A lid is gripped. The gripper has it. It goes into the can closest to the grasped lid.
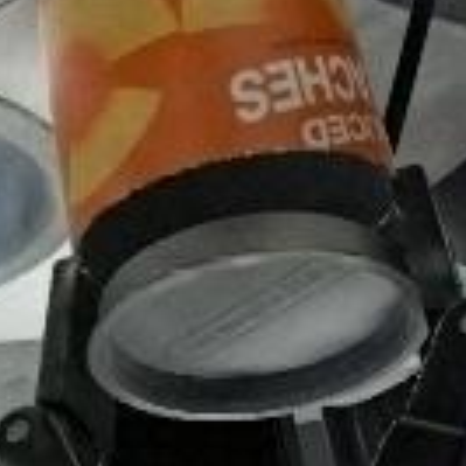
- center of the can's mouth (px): (239, 229)
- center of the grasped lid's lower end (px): (254, 305)
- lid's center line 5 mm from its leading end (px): (258, 328)
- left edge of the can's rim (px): (82, 265)
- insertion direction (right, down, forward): [-0.19, -0.95, 0.24]
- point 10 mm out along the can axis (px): (250, 277)
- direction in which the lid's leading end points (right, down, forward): [-0.11, -0.89, 0.45]
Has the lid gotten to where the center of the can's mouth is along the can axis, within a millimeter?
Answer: no
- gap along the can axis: 13.8 mm
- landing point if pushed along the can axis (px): (240, 240)
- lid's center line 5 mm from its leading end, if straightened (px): (260, 330)
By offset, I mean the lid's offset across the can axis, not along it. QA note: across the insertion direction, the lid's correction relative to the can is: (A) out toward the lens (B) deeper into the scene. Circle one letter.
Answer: A
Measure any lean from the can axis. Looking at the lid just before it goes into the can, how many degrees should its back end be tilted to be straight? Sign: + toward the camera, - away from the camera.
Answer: -13°
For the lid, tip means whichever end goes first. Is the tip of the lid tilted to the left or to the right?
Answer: The tip is tilted to the right.
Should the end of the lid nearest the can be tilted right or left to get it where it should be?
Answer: left
